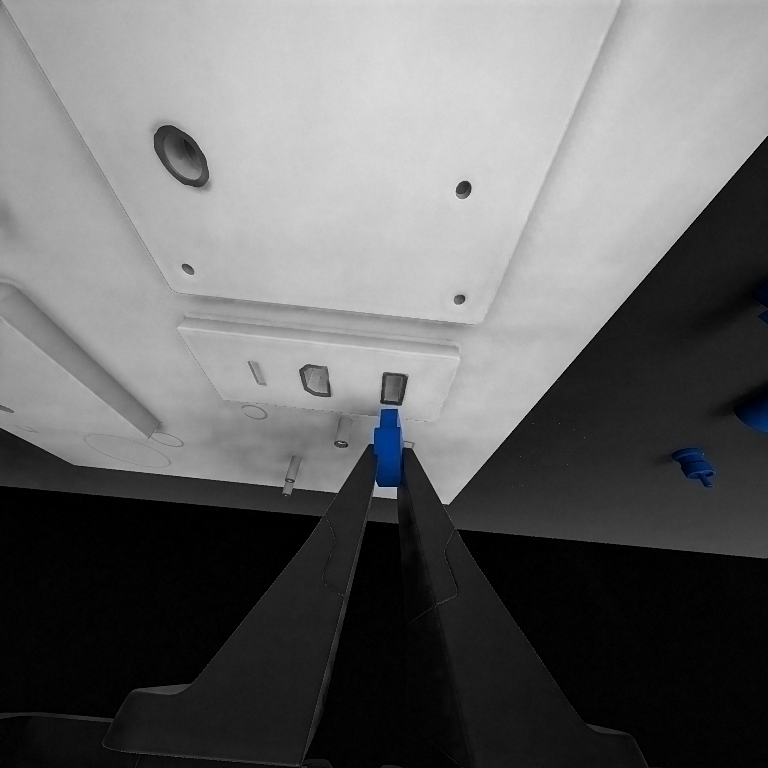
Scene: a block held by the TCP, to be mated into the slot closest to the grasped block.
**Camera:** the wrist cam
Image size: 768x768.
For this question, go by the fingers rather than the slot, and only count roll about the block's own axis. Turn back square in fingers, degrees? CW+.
+15°

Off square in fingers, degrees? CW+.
-15°

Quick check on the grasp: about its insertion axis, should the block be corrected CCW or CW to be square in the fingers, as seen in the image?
CW

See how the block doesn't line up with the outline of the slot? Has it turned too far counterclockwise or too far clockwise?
counterclockwise

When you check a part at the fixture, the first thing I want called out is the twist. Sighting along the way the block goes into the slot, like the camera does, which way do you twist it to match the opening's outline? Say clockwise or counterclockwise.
clockwise
